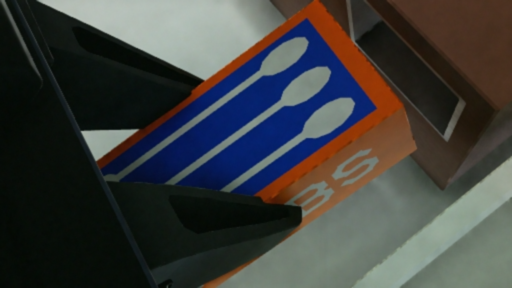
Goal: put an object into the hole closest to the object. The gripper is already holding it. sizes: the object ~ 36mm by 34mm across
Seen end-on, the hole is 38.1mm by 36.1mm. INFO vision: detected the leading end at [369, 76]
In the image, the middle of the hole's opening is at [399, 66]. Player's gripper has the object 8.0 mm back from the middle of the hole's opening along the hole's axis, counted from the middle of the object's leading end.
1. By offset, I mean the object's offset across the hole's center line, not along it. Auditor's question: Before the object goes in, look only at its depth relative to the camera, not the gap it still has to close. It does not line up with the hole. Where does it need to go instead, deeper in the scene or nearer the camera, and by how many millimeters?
Deeper in the scene, 2 mm

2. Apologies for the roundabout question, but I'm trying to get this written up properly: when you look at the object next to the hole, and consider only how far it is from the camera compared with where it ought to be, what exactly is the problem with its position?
It's too close to the camera

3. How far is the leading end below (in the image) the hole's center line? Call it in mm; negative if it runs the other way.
-3

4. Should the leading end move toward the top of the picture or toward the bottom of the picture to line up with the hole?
down

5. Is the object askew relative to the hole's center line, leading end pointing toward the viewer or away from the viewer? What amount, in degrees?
5 degrees toward

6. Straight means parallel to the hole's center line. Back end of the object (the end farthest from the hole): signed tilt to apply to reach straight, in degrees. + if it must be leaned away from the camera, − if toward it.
-5°

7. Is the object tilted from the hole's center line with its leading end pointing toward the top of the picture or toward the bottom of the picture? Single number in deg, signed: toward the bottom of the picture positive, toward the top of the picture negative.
4

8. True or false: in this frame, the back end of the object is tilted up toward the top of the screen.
True

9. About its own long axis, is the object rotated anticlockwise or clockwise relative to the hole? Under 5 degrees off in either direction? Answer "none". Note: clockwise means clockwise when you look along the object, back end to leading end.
anticlockwise

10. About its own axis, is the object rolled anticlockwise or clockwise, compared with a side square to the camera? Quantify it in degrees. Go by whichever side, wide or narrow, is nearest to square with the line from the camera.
24 degrees anticlockwise

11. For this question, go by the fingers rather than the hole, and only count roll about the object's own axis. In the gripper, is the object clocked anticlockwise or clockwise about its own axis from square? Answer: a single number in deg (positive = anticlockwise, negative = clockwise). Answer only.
1

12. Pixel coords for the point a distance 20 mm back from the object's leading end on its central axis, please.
[306, 122]

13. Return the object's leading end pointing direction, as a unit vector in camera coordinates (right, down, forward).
[0.81, -0.58, -0.11]

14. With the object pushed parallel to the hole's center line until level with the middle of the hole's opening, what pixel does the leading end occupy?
[394, 57]
